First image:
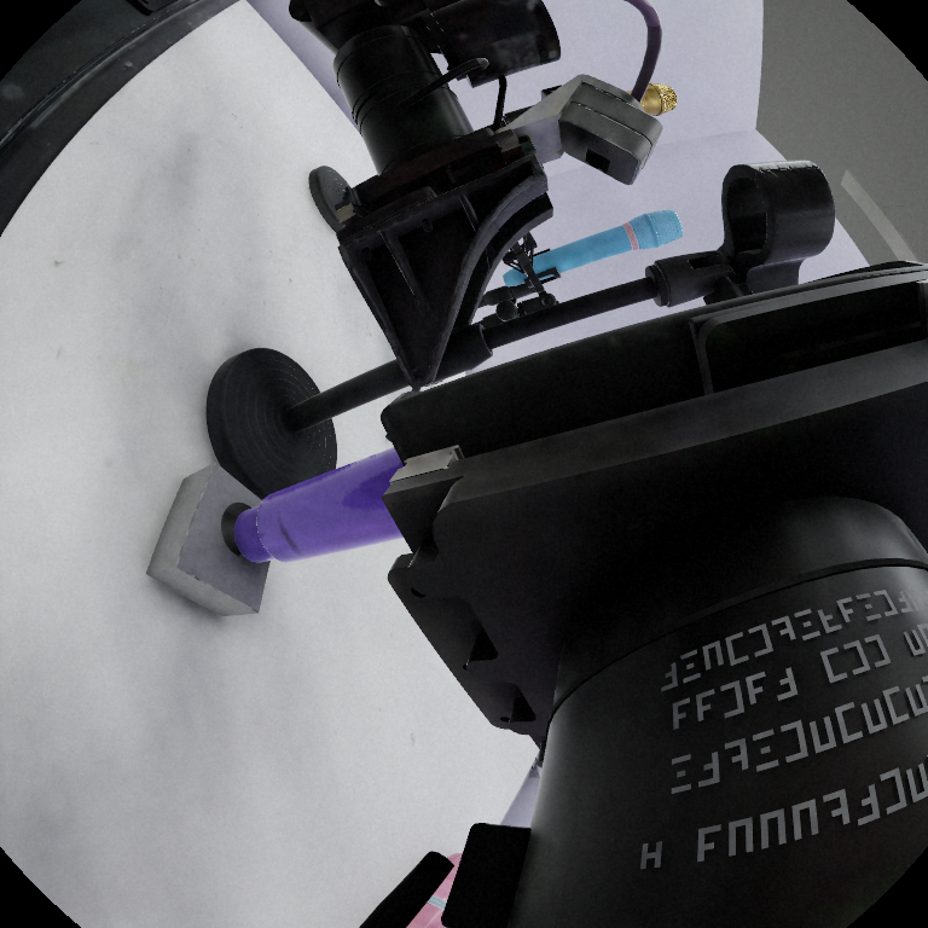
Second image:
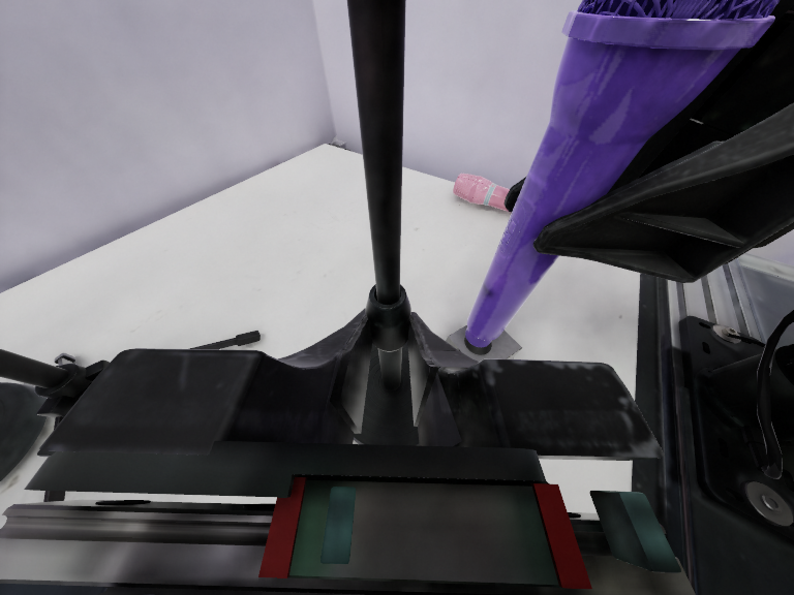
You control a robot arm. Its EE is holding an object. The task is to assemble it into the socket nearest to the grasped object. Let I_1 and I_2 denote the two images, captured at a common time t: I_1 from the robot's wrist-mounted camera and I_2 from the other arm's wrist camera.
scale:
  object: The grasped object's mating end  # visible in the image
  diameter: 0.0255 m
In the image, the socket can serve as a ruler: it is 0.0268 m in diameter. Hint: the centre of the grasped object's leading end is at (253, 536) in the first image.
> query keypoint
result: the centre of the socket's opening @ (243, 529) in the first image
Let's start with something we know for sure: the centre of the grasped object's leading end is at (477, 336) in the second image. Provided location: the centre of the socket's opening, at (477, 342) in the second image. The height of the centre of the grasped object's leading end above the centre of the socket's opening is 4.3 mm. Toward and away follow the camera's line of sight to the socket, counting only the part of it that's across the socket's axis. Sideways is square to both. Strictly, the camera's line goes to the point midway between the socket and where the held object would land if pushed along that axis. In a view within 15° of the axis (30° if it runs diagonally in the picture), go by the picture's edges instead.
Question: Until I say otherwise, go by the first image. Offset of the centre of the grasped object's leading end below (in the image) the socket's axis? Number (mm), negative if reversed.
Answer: 4.3
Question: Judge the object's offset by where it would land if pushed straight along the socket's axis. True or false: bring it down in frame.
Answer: False
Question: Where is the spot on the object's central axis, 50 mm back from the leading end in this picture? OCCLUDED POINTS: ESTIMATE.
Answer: (332, 513)
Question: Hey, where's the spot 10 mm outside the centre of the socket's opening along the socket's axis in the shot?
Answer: (256, 525)
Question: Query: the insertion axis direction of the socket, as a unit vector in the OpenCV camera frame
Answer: [-0.91, 0.28, 0.30]
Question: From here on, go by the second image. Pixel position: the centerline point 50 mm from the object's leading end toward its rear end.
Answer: (494, 307)
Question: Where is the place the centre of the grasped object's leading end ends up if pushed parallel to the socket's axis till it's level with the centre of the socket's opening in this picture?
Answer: (476, 338)
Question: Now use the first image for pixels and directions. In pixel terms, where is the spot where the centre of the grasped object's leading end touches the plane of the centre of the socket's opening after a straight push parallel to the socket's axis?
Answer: (247, 537)
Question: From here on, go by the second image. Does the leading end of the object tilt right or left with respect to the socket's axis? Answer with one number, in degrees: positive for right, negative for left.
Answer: 0
